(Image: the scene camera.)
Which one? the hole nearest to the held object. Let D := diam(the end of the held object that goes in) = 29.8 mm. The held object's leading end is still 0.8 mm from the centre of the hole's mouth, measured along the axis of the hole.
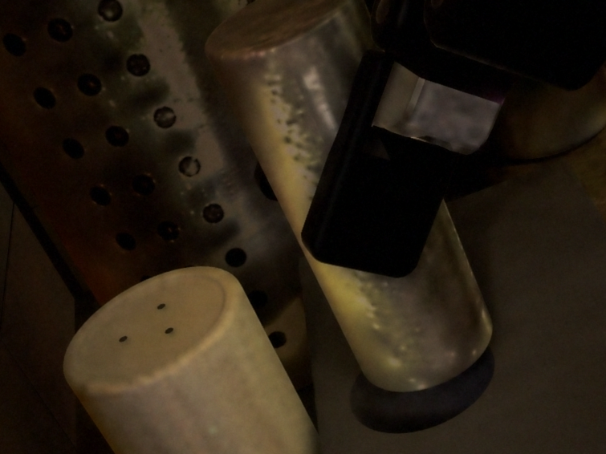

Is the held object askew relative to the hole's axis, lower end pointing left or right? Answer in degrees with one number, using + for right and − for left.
1
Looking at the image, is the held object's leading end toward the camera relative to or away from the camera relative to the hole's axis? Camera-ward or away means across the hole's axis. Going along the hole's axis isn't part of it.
away
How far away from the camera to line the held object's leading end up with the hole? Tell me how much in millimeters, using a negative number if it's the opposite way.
-9.3
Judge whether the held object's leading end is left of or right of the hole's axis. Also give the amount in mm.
right, 3.9 mm
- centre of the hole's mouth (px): (421, 379)
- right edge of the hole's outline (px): (491, 350)
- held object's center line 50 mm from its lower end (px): (339, 150)
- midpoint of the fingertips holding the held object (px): (323, 228)
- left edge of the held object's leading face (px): (363, 373)
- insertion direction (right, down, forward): [0.33, 0.78, 0.53]
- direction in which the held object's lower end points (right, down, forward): [0.36, 0.77, 0.54]
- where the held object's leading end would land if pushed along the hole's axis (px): (428, 348)
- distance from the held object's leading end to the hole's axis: 10.1 mm
